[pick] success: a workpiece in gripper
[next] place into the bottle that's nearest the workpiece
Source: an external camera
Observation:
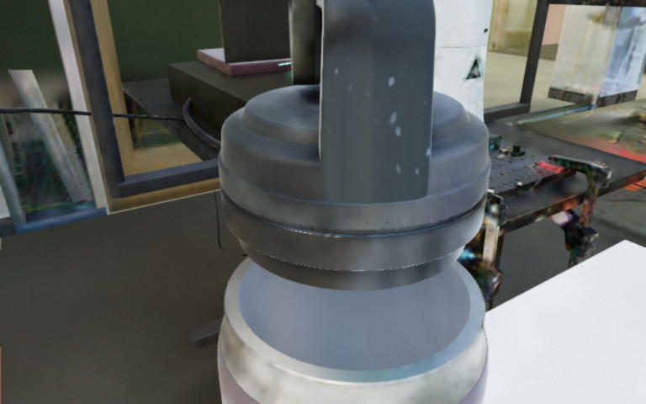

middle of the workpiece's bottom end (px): x=350, y=224
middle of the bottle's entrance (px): x=352, y=285
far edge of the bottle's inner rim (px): x=353, y=231
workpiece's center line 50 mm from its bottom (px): x=354, y=59
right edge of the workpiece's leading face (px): x=463, y=228
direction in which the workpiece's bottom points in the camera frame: [0.00, 0.91, 0.42]
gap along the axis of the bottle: 16 mm
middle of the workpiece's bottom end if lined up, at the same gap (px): x=354, y=240
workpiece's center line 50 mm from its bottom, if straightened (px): x=355, y=58
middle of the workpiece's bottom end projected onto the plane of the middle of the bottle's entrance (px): x=349, y=268
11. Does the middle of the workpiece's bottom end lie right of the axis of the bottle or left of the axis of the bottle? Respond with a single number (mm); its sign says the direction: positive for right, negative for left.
-1
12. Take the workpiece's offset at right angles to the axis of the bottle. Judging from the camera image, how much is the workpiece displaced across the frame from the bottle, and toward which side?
1 mm toward the left
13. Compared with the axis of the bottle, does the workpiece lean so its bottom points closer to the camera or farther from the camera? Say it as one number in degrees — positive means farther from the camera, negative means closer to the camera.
0
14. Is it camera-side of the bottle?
No.
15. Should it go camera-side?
Yes.
